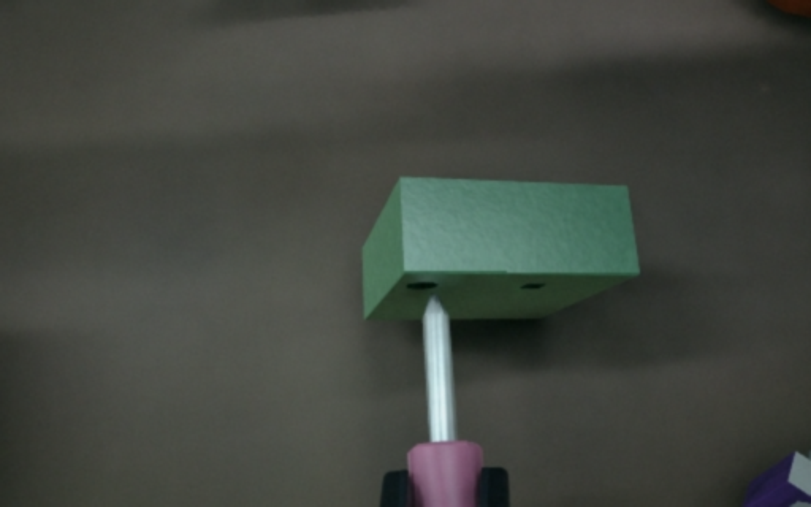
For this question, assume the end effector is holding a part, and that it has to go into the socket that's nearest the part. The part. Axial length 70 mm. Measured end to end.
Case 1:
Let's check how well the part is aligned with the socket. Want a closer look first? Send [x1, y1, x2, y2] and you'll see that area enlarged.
[360, 260, 520, 420]
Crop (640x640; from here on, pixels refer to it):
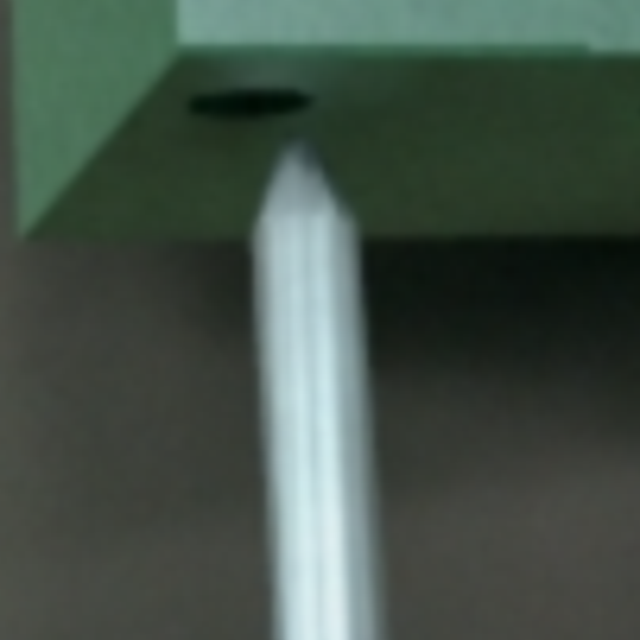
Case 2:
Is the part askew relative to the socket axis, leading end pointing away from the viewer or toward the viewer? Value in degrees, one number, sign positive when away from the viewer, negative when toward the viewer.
10
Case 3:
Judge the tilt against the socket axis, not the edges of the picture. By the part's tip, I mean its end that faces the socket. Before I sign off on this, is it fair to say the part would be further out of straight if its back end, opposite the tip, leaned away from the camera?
No
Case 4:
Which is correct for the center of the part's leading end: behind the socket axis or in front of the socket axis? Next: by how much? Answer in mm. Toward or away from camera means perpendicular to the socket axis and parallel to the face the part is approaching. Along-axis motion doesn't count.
5 mm behind
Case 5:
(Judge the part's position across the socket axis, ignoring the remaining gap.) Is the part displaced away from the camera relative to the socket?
Yes
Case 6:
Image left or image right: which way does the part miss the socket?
Image right
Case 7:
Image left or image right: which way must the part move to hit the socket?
Image left
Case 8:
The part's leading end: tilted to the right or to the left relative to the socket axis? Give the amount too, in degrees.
0°
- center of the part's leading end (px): [298, 139]
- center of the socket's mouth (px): [248, 103]
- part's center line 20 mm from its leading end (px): [316, 411]
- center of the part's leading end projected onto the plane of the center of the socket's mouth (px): [297, 118]
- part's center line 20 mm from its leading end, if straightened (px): [314, 420]
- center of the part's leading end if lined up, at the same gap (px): [250, 125]
